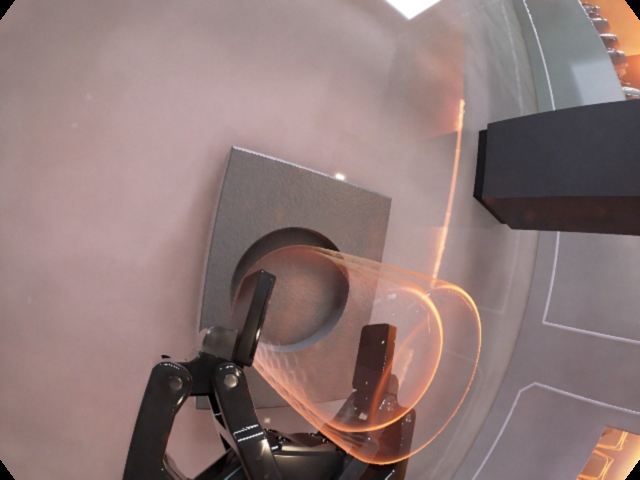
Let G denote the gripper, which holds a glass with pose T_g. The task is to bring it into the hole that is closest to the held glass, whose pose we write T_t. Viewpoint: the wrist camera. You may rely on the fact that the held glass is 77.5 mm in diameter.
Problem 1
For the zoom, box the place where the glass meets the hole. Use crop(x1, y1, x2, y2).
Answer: crop(170, 100, 520, 450)
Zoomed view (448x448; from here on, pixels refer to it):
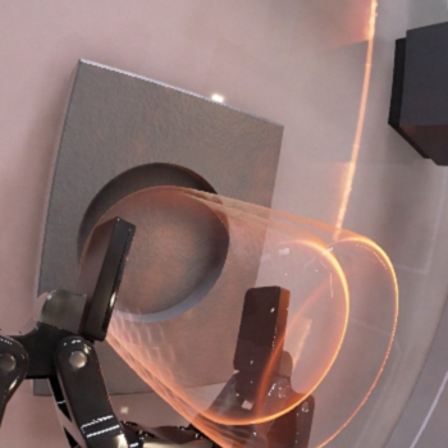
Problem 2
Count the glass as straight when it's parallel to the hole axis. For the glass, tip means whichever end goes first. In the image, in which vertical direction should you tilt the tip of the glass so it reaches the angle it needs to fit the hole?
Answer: Up
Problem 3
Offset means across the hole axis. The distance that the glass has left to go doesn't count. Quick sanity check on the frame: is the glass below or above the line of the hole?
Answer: Below
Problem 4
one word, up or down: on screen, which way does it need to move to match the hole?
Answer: up
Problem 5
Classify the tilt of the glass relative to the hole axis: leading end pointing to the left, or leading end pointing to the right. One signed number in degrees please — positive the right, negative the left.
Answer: -0.6
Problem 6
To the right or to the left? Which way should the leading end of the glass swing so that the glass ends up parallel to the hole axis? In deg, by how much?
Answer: right, 0.6°
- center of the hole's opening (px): (160, 246)
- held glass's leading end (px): (165, 272)
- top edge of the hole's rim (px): (159, 162)
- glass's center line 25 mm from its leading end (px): (192, 288)
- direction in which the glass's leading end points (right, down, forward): [-0.49, -0.01, 0.87]
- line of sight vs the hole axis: 27.1°
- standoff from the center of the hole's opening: 13.2 mm
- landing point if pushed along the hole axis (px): (153, 264)
